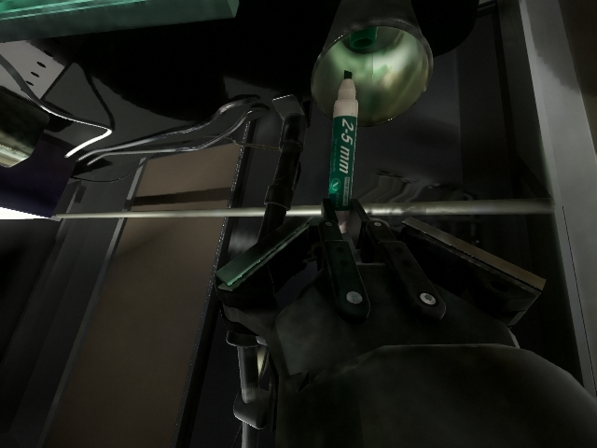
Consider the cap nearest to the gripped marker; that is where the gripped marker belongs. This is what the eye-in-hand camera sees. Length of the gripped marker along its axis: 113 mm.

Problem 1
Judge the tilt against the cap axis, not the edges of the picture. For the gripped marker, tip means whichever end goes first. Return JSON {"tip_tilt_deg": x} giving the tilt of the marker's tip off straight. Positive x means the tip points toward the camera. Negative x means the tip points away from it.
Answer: {"tip_tilt_deg": -6}
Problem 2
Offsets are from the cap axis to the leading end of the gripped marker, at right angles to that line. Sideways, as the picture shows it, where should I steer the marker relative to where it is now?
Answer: Further right
